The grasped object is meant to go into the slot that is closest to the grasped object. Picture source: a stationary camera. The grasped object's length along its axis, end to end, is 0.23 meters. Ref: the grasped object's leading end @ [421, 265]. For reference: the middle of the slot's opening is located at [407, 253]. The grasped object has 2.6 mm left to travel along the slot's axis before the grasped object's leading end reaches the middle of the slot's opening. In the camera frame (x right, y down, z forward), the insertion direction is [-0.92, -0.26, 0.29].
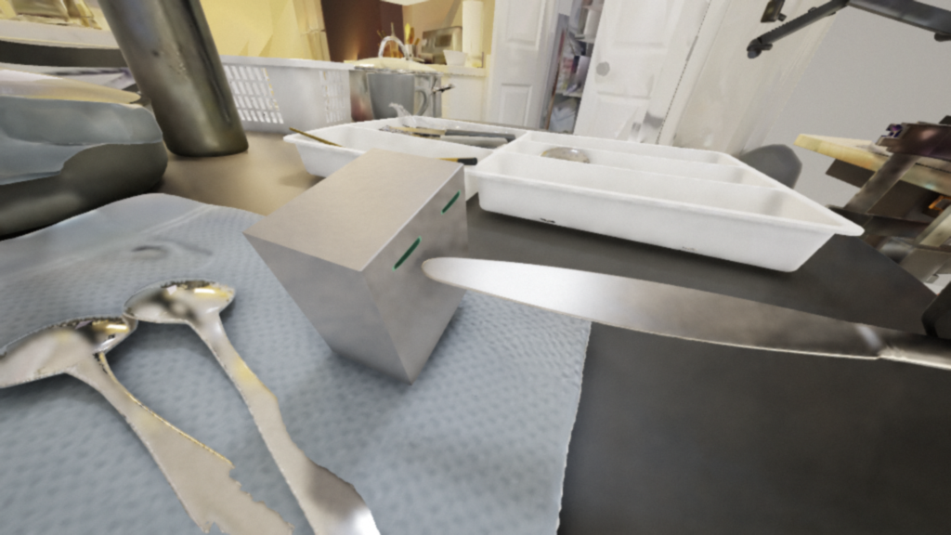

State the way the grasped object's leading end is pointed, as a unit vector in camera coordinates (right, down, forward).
[-0.98, -0.17, 0.11]
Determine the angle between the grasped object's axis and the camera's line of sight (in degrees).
73 degrees
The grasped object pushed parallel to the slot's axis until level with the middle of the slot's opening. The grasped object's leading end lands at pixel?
[413, 263]
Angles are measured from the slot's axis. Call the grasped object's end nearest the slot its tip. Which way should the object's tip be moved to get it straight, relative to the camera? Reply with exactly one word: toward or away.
away
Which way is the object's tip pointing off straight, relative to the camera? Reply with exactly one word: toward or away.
toward
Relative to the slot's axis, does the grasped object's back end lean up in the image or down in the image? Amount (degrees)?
up, 7 degrees
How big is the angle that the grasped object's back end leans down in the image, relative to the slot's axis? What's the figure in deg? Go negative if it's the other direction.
-7
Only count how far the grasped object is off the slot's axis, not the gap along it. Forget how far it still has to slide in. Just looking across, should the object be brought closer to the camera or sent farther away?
closer
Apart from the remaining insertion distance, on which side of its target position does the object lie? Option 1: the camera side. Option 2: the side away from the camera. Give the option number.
2
